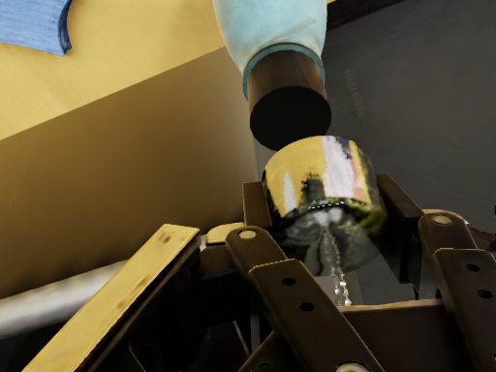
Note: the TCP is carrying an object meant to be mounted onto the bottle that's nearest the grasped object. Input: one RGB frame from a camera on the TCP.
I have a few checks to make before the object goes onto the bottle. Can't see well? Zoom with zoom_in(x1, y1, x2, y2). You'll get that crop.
zoom_in(180, 30, 440, 290)
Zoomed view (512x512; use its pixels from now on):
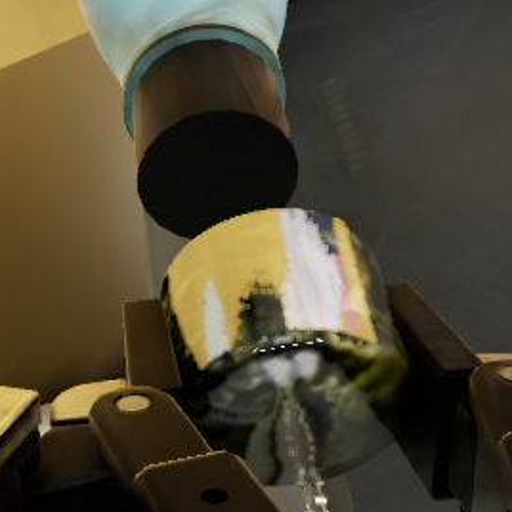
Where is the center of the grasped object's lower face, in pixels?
[268, 289]
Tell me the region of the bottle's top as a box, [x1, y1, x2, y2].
[136, 110, 298, 241]
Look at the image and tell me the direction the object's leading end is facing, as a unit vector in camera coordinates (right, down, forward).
[-0.04, -0.72, 0.69]
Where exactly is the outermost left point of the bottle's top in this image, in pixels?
[138, 196]
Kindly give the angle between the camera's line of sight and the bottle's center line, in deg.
37
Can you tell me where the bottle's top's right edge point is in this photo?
[299, 162]
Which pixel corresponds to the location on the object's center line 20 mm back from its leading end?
[285, 375]
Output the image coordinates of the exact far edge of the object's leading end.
[280, 358]
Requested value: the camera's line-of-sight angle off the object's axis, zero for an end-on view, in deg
46
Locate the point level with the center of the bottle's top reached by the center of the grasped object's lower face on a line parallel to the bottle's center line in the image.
[243, 173]
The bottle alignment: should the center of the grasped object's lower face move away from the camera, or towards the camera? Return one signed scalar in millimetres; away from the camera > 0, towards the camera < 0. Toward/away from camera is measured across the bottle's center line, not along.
0
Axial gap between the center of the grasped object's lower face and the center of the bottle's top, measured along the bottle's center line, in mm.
35 mm
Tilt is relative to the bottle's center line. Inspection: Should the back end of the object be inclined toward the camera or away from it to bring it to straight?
The back end should be inclined 2° toward the camera.
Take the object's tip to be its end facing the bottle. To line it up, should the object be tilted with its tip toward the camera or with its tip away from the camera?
Tilt it 2° with its tip away from the camera.
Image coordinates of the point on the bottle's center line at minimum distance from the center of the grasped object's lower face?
[238, 296]
